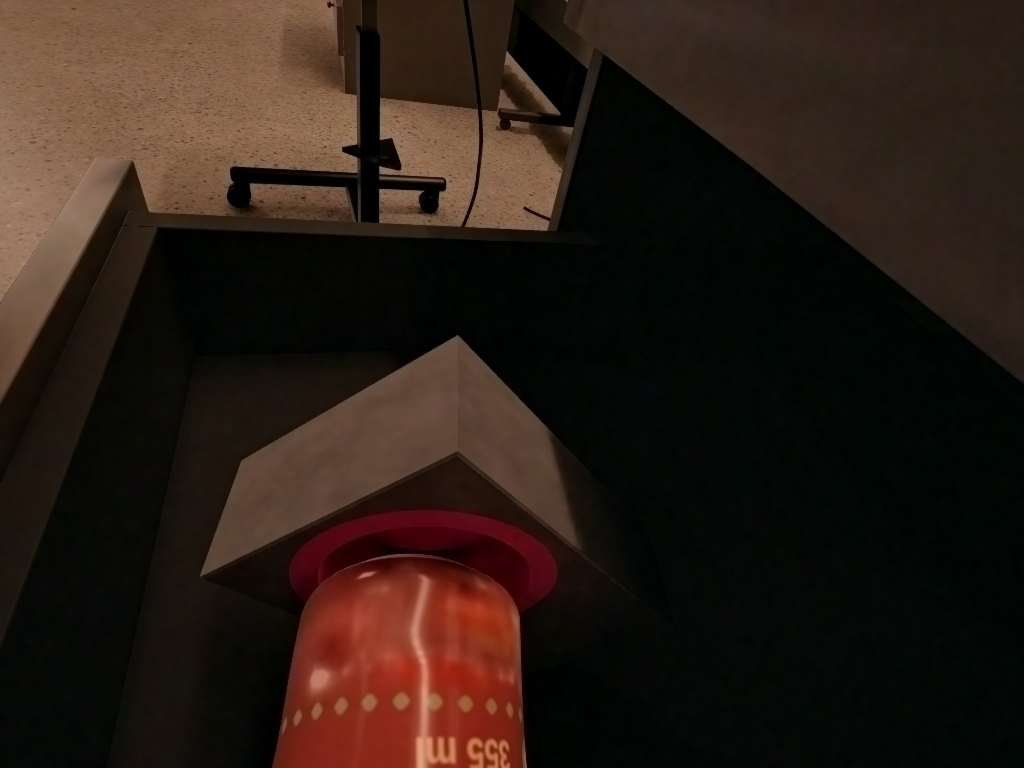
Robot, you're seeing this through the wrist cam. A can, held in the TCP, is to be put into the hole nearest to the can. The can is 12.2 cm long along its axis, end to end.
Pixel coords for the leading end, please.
(416, 590)

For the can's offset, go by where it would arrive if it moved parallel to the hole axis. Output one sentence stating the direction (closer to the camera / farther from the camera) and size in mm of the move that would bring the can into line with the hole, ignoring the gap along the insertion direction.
Move it 5.7 mm closer to the camera.

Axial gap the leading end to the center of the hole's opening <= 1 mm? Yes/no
Yes

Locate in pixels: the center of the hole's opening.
(428, 581)

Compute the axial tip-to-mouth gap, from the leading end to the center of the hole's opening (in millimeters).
0.1 mm

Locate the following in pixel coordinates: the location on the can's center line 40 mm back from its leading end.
(407, 734)

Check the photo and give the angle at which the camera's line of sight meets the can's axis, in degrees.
65.2 deg

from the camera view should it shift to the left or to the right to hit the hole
to the right

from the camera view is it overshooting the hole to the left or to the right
to the left

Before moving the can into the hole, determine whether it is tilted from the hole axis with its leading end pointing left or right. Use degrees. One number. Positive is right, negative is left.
0.4

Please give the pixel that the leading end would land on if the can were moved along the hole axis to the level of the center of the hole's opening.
(416, 589)

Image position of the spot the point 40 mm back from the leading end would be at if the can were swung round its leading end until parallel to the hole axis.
(408, 734)
